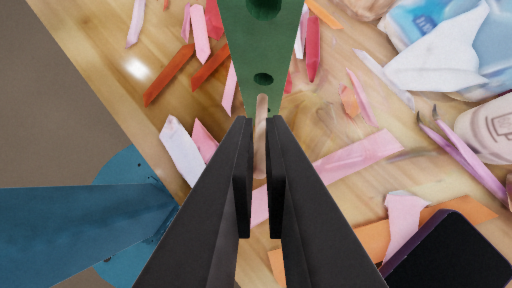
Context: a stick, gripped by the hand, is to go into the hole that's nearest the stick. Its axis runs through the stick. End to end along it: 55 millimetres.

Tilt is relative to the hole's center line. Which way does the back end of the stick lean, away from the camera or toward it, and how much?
Toward the camera, 23 degrees.
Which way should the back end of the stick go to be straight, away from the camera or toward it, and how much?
Away from the camera, 23 degrees.
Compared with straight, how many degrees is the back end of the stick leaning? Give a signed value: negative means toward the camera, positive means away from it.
-23°
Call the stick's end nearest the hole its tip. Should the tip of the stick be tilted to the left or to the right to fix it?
The tip should be tilted to the right.
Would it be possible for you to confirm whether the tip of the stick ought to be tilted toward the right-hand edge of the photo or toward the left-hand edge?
It ought to be tilted toward the right-hand edge.
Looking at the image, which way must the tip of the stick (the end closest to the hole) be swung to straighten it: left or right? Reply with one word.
right
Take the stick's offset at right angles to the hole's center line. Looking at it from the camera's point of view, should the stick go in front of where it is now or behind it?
front
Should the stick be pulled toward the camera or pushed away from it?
pulled
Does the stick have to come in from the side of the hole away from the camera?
Yes
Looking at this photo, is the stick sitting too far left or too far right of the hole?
It's sitting too far right.
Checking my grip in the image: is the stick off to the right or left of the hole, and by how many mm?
Right, 1.0 mm
